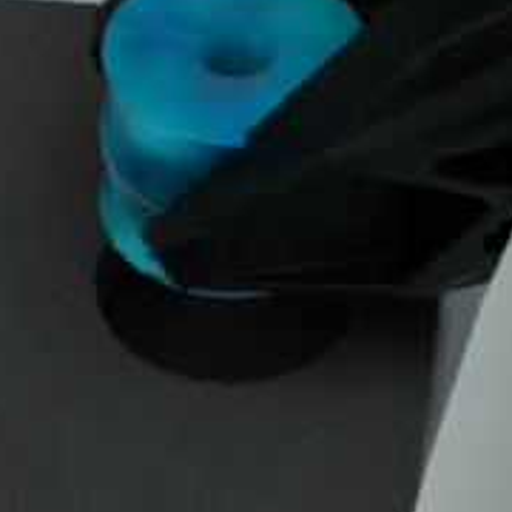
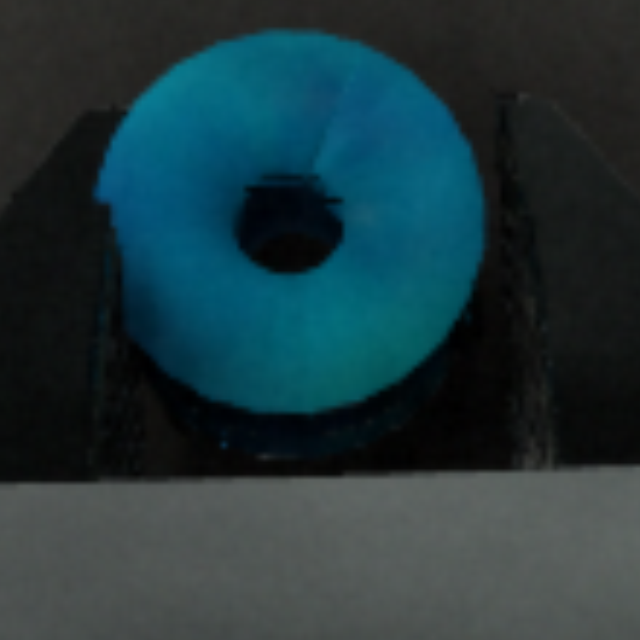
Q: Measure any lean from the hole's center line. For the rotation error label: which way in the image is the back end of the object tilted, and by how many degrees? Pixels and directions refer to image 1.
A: Right, 2°
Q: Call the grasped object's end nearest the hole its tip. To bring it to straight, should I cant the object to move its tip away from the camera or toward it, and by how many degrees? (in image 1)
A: Tip away from the camera, 4°
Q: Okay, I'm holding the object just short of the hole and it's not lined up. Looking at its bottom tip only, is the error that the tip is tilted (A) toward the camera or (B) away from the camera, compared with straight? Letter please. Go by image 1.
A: A
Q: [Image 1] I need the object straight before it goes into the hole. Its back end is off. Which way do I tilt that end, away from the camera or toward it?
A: Toward the camera.
